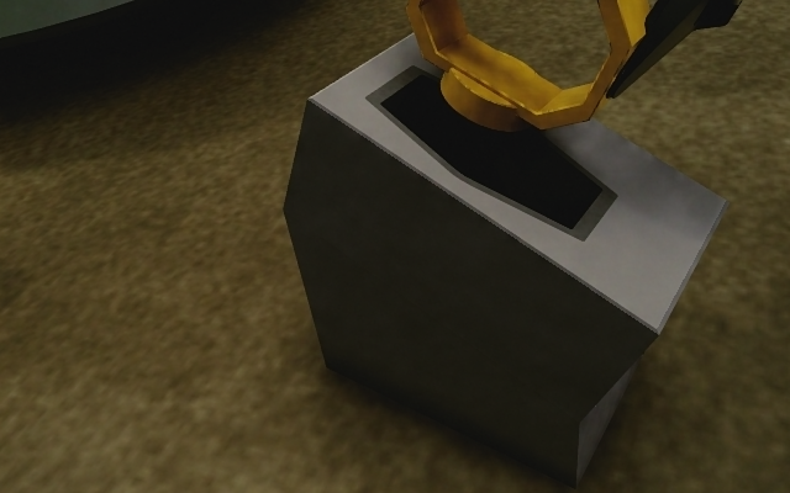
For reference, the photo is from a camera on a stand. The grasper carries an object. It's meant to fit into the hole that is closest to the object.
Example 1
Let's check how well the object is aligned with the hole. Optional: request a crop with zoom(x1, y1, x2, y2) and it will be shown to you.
zoom(220, 0, 660, 440)
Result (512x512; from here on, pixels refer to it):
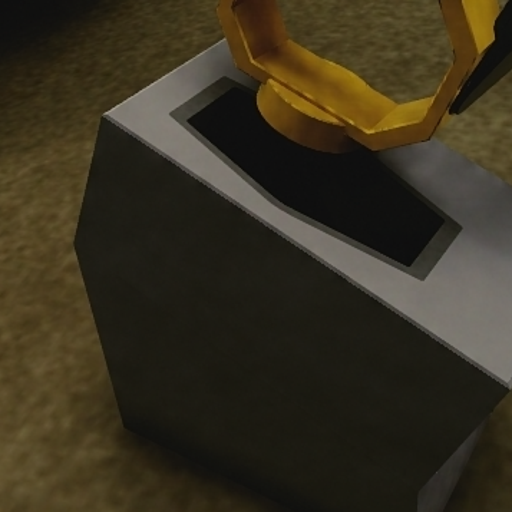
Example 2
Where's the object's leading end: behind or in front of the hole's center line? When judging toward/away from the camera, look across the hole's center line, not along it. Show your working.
Leading end at x=311, y=116, hole at x=315, y=170
Gap along the axis ≈ 3.2 mm
Pushed straight in, it lands at x=306, y=129
Its miss has a component of 34.2 px away from the viewer
Scale that way ≈ 2.92 px/mm
Offset = 34.2 / 2.92 = 11.7 mm
So: Behind
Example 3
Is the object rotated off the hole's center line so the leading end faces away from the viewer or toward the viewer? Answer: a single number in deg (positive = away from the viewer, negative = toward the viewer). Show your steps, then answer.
Leading end at x=311, y=116
20 mm back along its center line: x=351, y=30
If it were straight, that would be at x=348, y=32
The difference has a component of 3.8 px away from the viewer
At about 2.62 px/mm, that's 3.8 / 2.62 = 1.5 mm
Its rear end leans asin(1.5 / 20) = 4° that way, so its leading end points toward the viewer
So: -4
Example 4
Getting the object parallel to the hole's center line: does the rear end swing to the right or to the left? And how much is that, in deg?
0°
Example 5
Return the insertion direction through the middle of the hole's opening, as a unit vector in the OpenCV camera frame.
[-0.26, 0.64, 0.72]
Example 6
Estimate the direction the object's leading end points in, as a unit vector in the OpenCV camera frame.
[-0.29, 0.69, 0.67]
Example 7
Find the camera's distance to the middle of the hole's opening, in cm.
17.5 cm
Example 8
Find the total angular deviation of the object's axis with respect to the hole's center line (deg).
4
